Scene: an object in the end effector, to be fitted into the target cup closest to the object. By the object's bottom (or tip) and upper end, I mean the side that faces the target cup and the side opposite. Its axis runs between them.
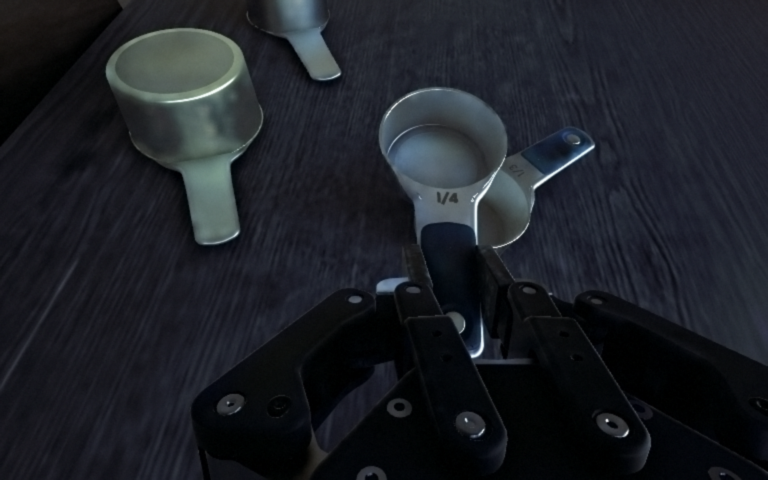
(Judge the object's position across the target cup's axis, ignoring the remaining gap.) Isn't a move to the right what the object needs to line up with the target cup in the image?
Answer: Yes
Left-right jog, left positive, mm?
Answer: -25 mm
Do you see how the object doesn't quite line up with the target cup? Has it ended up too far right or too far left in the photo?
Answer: It's ended up too far left.
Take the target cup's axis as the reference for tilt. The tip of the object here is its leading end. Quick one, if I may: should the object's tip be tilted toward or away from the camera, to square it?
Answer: Toward
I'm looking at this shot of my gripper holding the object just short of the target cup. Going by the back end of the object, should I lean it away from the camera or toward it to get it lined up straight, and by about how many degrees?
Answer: Away from the camera, 10°
